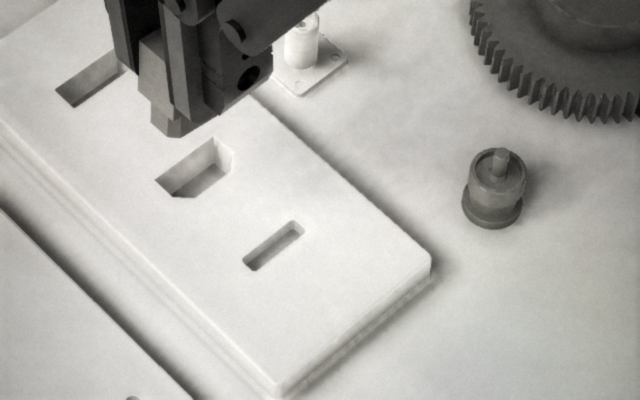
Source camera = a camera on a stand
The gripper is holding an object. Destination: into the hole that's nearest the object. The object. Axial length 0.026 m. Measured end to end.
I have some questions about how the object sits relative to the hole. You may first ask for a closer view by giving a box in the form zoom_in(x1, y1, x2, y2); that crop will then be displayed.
zoom_in(100, 50, 320, 270)
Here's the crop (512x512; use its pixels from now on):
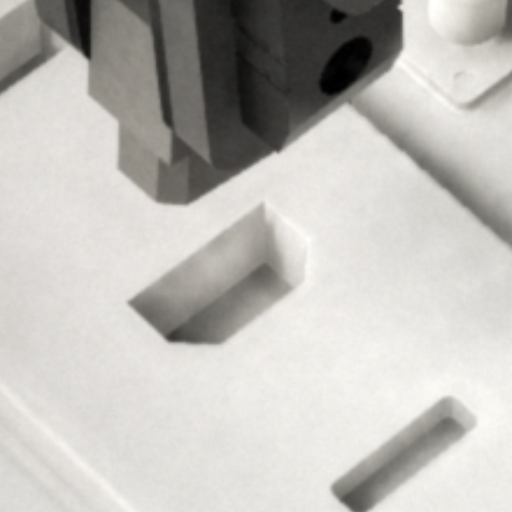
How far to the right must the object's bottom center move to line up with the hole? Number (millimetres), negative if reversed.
+1.6
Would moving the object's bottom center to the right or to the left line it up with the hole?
right
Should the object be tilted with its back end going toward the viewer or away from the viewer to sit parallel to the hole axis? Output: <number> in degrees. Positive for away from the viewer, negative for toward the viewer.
-7
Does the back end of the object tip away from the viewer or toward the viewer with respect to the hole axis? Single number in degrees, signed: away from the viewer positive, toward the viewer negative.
+7
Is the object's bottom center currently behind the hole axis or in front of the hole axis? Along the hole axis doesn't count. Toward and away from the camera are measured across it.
in front
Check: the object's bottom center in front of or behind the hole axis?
in front
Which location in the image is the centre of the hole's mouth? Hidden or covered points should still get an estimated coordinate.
(229, 280)
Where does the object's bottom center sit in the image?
(208, 152)
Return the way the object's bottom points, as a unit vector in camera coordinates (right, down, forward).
[-0.09, 0.65, 0.76]
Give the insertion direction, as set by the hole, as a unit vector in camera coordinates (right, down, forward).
[-0.04, 0.55, 0.84]
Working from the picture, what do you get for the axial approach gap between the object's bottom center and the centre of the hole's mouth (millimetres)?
23.5
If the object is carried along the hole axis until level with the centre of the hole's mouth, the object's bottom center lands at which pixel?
(213, 287)
